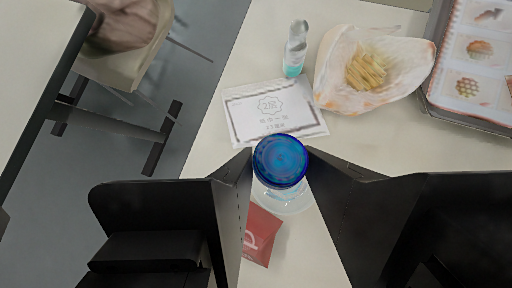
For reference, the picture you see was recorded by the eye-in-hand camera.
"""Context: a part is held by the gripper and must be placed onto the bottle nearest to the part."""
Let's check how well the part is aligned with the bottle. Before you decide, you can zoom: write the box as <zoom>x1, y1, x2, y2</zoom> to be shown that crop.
<zoom>210, 100, 340, 230</zoom>
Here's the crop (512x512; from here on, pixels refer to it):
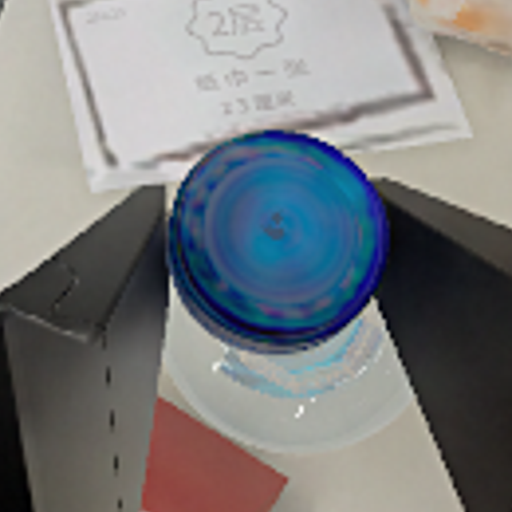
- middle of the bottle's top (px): (304, 314)
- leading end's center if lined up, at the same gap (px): (308, 319)
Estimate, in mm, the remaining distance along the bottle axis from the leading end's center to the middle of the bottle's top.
Can't tell exactly from nearly end-on: about 0 to 13 mm. A side view would help.
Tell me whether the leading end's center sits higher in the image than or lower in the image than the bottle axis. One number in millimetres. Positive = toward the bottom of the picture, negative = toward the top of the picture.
-10.5
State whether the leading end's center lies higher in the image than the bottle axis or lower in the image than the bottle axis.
higher
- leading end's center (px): (267, 253)
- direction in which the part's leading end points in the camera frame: [0.01, 0.34, 0.94]
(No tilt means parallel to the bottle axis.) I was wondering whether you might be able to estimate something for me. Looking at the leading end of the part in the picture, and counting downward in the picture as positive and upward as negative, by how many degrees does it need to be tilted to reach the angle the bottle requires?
-12°
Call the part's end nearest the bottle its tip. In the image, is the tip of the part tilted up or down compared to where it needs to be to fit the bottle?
down
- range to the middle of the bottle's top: 11.9 cm
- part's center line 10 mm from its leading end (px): (275, 238)
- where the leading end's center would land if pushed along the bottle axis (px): (266, 253)
